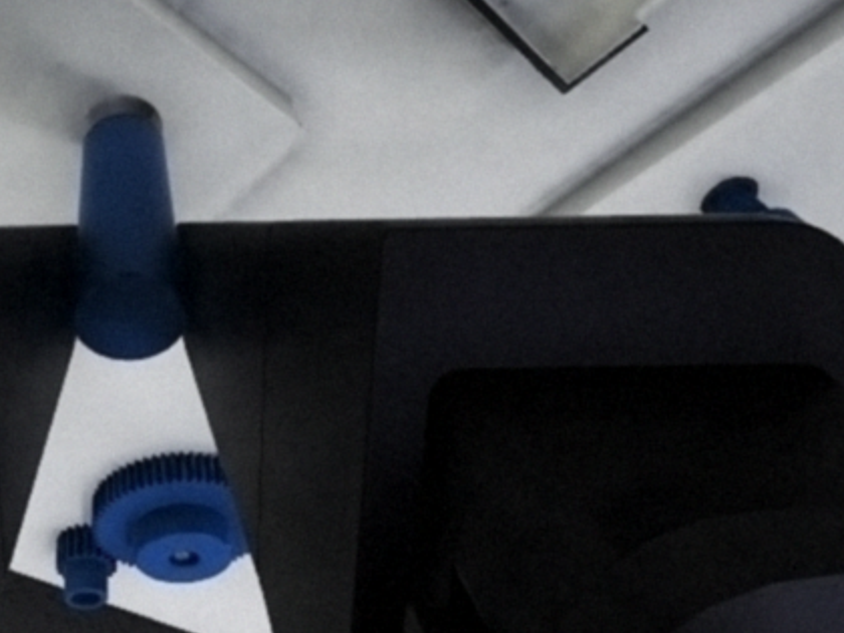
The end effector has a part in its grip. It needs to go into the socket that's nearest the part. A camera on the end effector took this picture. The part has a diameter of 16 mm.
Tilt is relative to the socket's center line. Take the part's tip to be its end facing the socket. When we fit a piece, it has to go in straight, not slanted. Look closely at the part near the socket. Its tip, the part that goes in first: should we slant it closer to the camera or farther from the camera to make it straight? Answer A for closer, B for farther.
A
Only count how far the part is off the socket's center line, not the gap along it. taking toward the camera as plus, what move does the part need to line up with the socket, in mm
-2.3 mm
